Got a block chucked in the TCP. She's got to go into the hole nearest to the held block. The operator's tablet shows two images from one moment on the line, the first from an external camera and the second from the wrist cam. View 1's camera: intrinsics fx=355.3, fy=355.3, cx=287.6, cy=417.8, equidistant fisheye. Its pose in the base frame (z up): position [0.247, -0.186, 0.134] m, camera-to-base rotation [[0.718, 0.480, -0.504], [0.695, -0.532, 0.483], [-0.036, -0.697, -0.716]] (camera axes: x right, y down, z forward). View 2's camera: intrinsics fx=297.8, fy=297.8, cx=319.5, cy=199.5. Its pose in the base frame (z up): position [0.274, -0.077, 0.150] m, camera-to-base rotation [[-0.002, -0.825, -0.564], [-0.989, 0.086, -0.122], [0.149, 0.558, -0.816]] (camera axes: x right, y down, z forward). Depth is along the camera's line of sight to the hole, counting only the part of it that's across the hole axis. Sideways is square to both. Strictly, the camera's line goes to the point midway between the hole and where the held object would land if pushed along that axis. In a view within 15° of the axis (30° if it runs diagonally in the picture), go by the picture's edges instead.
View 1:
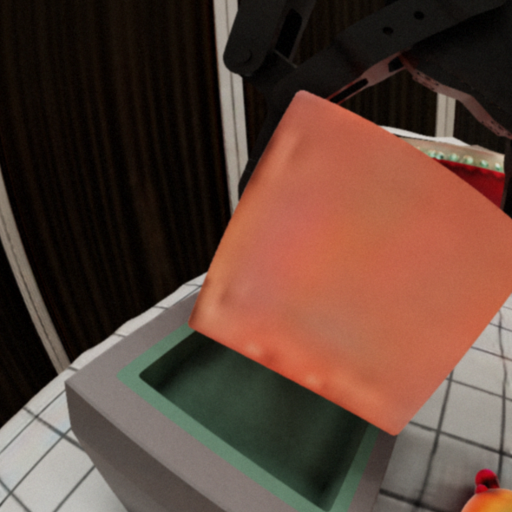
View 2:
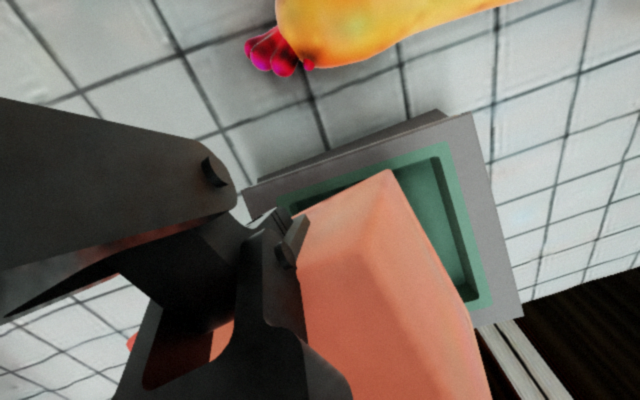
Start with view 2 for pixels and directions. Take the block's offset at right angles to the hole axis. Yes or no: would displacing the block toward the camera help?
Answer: Yes

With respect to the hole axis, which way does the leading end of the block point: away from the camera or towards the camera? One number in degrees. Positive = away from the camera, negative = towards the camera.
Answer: -4

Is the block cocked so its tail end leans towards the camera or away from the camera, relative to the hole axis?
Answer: Away

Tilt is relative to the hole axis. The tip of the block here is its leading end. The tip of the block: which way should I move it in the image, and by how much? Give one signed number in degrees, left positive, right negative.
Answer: 13°

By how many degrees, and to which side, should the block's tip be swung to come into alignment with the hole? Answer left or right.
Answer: 13 degrees, left

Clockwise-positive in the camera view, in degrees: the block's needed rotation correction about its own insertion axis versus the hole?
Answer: 11°

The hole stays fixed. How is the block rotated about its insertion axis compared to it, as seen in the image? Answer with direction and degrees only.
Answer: counterclockwise 11 degrees
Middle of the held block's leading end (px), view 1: [308, 339]
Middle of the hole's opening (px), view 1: [282, 379]
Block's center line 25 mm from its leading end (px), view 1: [343, 281]
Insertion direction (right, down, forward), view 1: [-0.41, 0.54, 0.74]
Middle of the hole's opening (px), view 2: [384, 251]
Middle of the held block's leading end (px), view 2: [355, 271]
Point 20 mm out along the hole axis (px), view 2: [391, 269]
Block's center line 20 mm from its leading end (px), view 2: [346, 299]
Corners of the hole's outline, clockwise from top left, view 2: [287, 204], [439, 154], [480, 298], [336, 336]
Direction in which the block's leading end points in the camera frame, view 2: [0.28, -0.30, 0.91]
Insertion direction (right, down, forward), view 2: [0.08, -0.18, 0.98]
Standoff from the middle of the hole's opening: 9.9 mm
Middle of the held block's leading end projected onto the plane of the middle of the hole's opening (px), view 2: [354, 262]
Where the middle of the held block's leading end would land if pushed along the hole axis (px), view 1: [296, 357]
